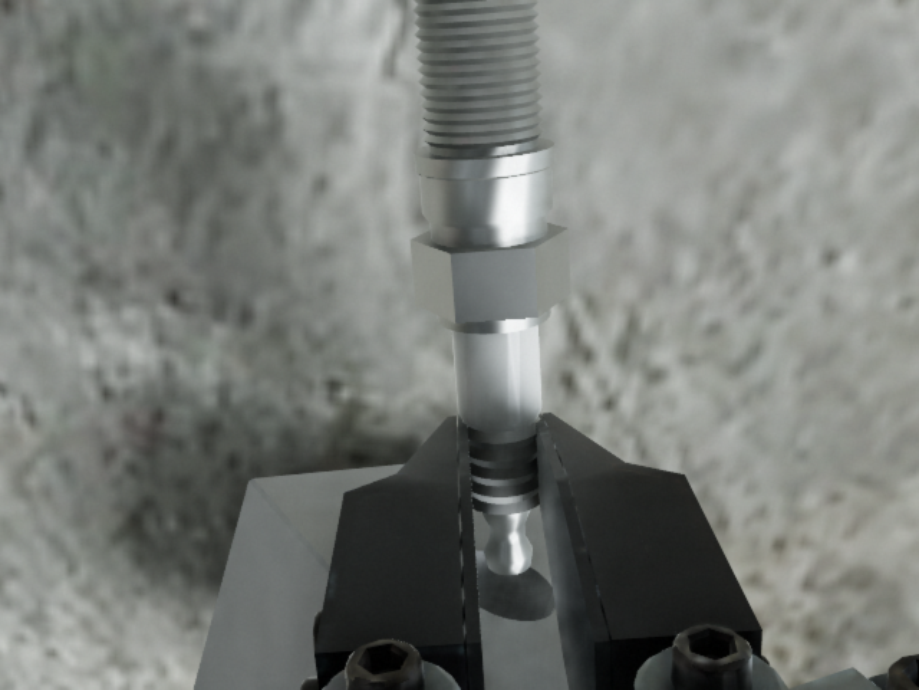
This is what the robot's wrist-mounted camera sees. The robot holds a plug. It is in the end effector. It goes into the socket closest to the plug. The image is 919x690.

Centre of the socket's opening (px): (503, 584)
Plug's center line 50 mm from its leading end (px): (486, 182)
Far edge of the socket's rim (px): (513, 558)
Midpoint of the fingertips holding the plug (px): (499, 430)
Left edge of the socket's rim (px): (450, 563)
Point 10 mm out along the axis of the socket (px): (527, 520)
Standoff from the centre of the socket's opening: 3.6 mm
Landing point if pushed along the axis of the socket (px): (500, 586)
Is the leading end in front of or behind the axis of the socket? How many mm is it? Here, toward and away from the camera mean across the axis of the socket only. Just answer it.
In front, 0.7 mm
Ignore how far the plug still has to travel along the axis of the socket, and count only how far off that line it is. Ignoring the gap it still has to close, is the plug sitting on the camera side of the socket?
Yes
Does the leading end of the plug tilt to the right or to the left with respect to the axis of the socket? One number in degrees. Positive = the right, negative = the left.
20.7
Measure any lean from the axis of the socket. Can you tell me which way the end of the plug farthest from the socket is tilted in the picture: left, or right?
Left
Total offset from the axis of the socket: 0.7 mm
